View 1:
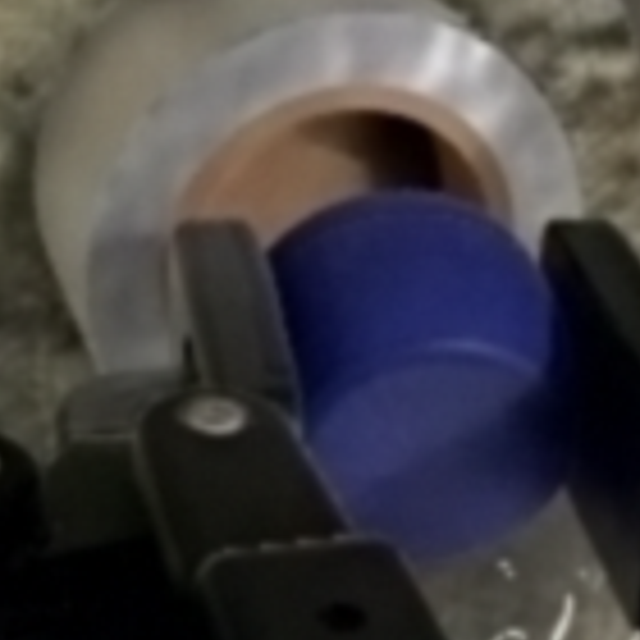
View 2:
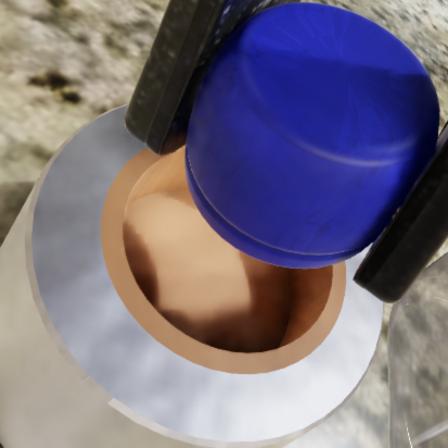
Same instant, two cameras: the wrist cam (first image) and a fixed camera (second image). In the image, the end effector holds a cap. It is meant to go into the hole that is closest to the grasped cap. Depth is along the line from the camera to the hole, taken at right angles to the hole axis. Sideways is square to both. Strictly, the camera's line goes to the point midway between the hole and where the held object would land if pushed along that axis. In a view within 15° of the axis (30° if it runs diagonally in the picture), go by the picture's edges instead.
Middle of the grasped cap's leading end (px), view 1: (385, 307)
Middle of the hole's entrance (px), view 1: (340, 260)
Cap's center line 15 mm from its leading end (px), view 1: (414, 408)
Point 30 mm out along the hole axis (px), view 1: (452, 398)
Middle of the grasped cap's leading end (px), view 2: (291, 176)
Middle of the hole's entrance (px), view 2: (239, 238)
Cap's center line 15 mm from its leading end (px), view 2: (325, 111)
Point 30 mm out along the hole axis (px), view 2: (350, 122)
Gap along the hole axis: 15 mm
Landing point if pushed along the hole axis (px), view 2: (242, 228)
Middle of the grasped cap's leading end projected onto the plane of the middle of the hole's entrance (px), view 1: (335, 245)
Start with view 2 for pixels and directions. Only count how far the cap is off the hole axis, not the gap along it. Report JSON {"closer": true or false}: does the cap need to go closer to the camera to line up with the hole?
{"closer": true}
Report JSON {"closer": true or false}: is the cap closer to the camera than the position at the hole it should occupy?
{"closer": false}
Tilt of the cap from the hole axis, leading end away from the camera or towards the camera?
Away
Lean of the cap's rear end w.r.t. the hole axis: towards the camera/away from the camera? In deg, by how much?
11.2° towards
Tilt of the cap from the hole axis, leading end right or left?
Right
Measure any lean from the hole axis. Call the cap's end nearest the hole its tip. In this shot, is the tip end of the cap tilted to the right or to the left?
It's tilted to the right.
